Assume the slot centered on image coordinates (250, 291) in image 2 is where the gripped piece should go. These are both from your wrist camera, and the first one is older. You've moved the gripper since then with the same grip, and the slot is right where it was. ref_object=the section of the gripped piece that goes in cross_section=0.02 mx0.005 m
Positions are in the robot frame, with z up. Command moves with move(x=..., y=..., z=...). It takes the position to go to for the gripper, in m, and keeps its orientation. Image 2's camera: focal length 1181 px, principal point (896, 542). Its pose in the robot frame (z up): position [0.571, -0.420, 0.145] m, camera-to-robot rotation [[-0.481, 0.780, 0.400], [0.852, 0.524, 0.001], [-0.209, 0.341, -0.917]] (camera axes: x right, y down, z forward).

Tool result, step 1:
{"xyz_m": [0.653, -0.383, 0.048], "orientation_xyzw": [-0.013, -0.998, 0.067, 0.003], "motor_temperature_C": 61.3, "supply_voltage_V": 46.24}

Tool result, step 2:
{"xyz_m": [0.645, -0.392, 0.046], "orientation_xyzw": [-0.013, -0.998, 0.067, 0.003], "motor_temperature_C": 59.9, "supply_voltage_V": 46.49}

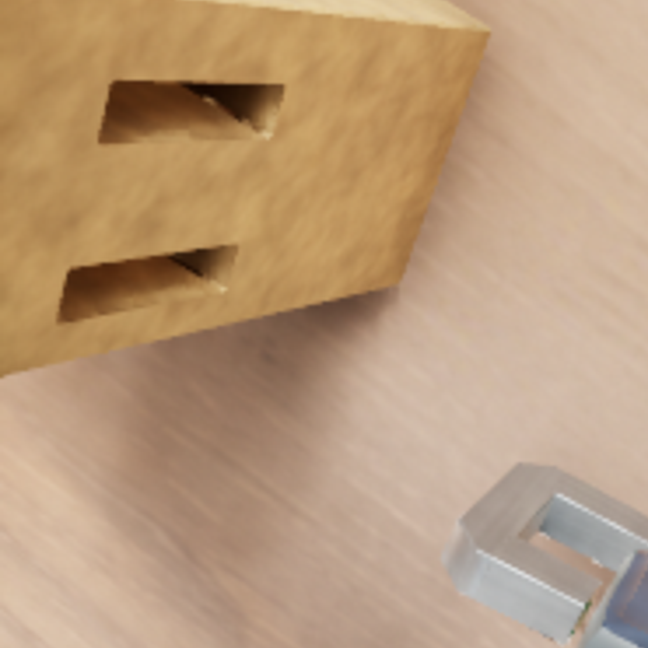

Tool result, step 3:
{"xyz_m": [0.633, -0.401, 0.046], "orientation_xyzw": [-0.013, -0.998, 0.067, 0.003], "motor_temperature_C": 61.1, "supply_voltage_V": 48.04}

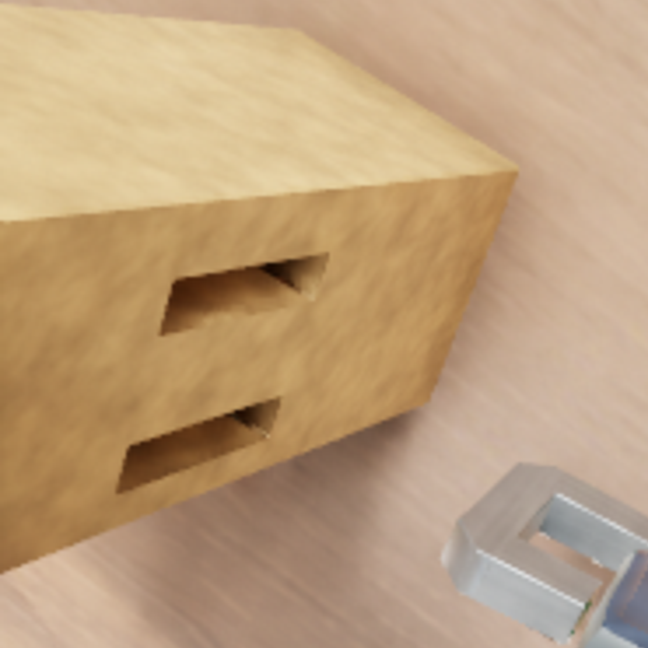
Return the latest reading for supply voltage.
48.04 V
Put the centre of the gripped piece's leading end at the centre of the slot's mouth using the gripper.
move(x=0.628, y=-0.430, z=0.043)
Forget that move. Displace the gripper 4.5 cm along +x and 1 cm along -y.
move(x=0.678, y=-0.411, z=0.046)
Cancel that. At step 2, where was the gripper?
[0.645, -0.392, 0.046]
